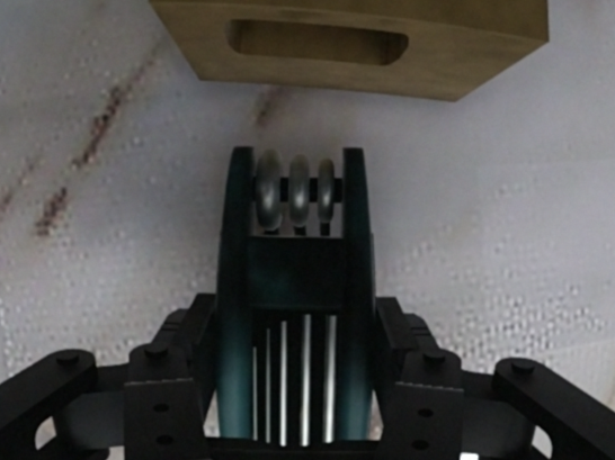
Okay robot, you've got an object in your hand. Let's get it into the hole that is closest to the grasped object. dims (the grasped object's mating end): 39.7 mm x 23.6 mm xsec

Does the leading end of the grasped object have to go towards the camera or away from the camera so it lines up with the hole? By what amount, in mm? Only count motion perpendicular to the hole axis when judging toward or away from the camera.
9.3 mm towards

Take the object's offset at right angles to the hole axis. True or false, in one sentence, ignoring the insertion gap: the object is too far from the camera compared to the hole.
True, it is too far from the camera.

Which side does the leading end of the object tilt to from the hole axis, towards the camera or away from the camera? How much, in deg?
0°

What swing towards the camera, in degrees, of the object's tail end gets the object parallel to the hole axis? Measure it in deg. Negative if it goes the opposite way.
0

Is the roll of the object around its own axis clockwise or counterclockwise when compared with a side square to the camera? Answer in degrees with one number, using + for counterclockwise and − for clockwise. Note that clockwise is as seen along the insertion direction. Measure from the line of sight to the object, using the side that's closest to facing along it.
2

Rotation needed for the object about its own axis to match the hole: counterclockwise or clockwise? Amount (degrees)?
3° clockwise

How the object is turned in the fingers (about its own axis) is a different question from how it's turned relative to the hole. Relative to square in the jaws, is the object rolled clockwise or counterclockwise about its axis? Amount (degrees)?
2° counterclockwise
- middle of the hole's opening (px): [315, 43]
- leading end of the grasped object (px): [298, 146]
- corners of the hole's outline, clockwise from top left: [219, 17], [417, 34], [393, 67], [231, 54]
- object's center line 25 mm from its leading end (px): [296, 241]
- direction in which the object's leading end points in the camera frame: [0.02, -1.00, -0.03]
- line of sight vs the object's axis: 83°
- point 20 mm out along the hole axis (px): [309, 119]
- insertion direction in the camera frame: [0.07, -1.00, -0.02]
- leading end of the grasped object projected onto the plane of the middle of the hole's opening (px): [305, 53]
